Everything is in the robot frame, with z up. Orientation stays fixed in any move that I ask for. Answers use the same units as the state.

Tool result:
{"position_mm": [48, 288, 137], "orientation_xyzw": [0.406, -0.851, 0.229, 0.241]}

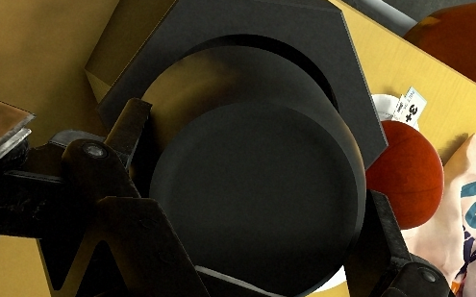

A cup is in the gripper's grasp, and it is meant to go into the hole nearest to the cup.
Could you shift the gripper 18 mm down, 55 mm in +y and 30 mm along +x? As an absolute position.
[78, 343, 119]
